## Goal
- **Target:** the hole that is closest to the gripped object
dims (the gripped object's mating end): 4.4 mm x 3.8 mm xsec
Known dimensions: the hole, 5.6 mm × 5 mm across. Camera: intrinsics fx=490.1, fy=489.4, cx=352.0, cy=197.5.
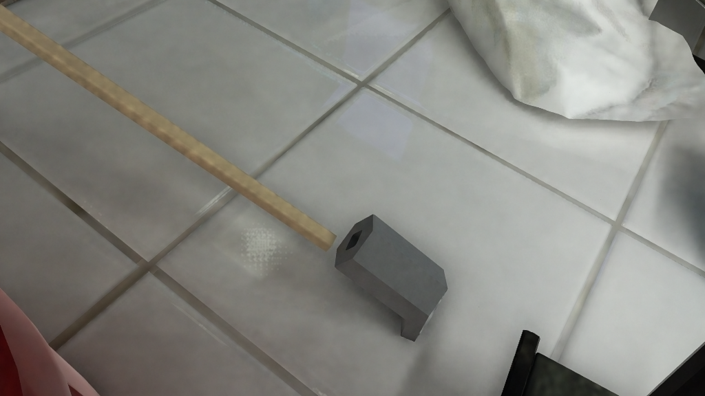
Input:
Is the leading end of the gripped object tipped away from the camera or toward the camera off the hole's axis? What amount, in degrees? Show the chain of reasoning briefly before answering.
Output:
If it were straight, the gripped object would be seen about 73° from end-on
It's seen about 82° from end-on
Its rear end leans 82 - 73 = 9° away from the camera, so its leading end points toward the camera
Answer: Toward, 9 deg
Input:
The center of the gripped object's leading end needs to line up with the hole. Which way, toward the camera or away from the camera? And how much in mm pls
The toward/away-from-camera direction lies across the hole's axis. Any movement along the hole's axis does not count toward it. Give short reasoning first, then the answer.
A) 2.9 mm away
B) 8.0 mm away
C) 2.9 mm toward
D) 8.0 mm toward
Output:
Leading end at (331, 243), hole at (353, 240)
Gap along the axis ≈ 1.8 mm
Pushed straight in, it lands at (336, 247)
Its miss has a component of 9.5 px away from the camera
Scale that way ≈ 1.19 px/mm
Offset = 9.5 / 1.19 = 8.0 mm
Answer: D
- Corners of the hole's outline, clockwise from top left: (352, 234), (363, 229), (355, 246), (344, 251)
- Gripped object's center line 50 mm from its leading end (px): (173, 135)
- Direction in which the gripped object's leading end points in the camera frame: [0.81, 0.57, 0.13]
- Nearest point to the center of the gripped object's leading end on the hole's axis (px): (348, 236)
